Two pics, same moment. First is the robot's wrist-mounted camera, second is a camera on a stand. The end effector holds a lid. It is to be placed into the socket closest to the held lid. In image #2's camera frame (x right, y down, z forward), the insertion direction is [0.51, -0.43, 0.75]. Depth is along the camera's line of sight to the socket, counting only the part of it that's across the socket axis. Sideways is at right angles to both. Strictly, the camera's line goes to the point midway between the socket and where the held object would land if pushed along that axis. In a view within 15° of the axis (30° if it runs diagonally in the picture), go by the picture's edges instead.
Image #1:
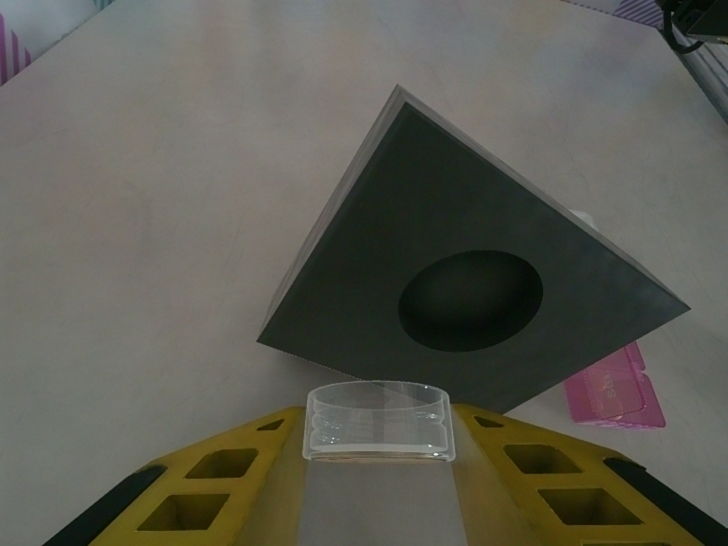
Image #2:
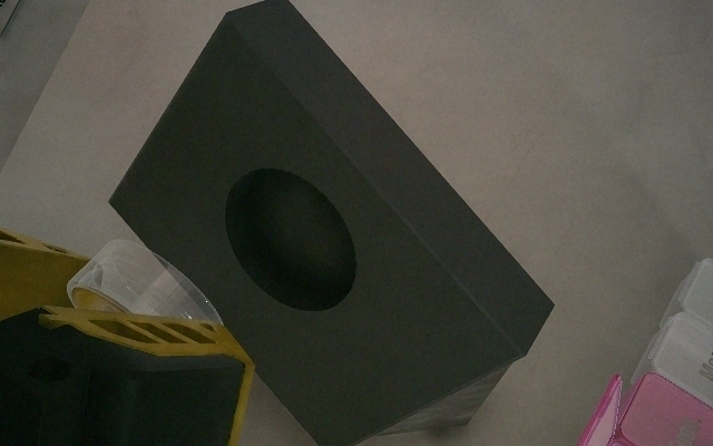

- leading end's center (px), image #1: [377, 397]
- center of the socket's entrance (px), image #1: [468, 308]
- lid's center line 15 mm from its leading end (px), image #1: [378, 459]
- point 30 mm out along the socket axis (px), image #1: [504, 410]
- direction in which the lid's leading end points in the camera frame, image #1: [0.01, -0.84, 0.54]
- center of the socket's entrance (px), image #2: [287, 242]
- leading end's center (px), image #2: [166, 293]
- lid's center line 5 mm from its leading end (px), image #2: [153, 307]
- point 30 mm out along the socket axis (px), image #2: [207, 304]
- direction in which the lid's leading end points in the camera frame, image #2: [0.52, -0.67, 0.53]
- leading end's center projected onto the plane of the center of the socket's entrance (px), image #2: [207, 264]
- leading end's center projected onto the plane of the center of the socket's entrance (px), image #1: [376, 351]

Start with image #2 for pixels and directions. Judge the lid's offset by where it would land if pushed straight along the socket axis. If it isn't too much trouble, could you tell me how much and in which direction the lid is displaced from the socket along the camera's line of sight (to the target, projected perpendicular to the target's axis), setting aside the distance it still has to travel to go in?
31.2 mm away from the camera

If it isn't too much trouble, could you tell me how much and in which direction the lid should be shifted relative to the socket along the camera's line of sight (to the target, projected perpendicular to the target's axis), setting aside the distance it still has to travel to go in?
31.2 mm toward the camera

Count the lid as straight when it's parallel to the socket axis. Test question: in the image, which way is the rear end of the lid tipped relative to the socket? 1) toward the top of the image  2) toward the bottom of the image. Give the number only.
2

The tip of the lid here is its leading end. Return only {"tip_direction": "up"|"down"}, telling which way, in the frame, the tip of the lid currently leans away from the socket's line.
{"tip_direction": "up"}

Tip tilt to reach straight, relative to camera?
15° away from the camera.

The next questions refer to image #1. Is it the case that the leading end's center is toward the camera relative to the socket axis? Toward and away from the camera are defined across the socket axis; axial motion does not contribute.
no

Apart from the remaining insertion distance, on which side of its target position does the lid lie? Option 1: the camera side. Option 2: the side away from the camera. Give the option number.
2
